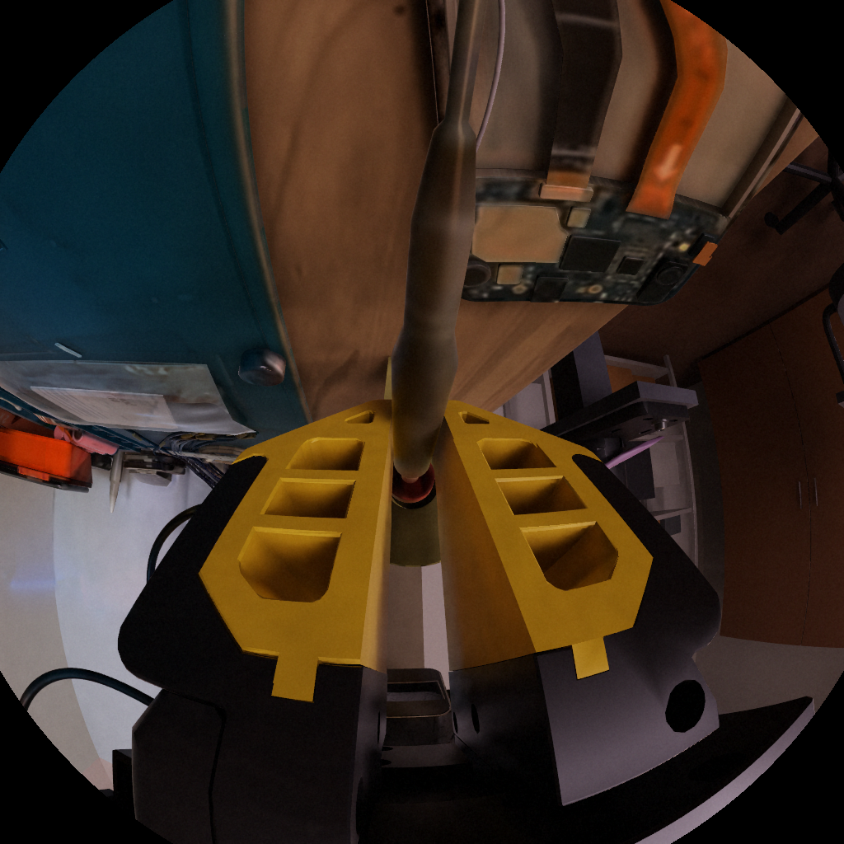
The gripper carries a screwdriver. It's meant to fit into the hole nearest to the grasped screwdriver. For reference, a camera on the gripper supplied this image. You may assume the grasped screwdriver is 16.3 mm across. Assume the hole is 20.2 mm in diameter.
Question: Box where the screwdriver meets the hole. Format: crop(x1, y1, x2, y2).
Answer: crop(330, 380, 470, 520)
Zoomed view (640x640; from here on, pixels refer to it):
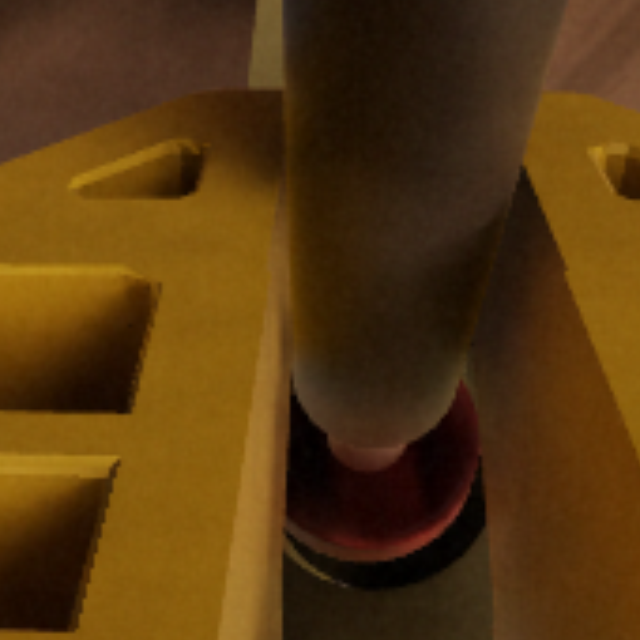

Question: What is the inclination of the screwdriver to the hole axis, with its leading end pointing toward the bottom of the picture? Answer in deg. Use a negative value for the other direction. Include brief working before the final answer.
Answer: Leading end at (364, 457)
50 mm back along its center line: (401, 160)
If it were straight, that would be at (290, 346)
The difference has a component of 190.4 px toward the top of the picture
At about 22.27 px/mm, that's 190.4 / 22.27 = 8.5 mm
Its tail end leans asin(8.5 / 50) = 10° that way, so its leading end points toward the bottom of the picture
Answer: 10

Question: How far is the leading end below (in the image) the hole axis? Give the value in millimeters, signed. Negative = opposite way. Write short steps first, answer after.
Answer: Leading end at (364, 457), hole at (375, 463)
Gap along the axis ≈ 8.2 mm
Pushed straight in, it lands at (370, 467)
Its miss has a component of 3.7 px toward the bottom of the picture
Scale that way ≈ 12.39 px/mm
Offset = 3.7 / 12.39 = 0.3 mm
Answer: 0.3

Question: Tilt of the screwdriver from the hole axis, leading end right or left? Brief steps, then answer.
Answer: Leading end at (364, 457)
50 mm back along its center line: (401, 160)
If it were straight, that would be at (290, 346)
The difference has a component of 107.6 px right
At about 22.8 px/mm, that's 107.6 / 22.8 = 4.7 mm
Its tail end leans asin(4.7 / 50) = 5° that way, so its leading end points left
Answer: Left
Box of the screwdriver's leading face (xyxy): [254, 356, 473, 564]
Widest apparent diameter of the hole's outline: 253 px
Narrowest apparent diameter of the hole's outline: 248 px
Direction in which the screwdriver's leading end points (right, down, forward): [-0.07, 0.43, 0.90]
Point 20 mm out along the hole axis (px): (358, 436)
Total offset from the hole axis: 0.5 mm
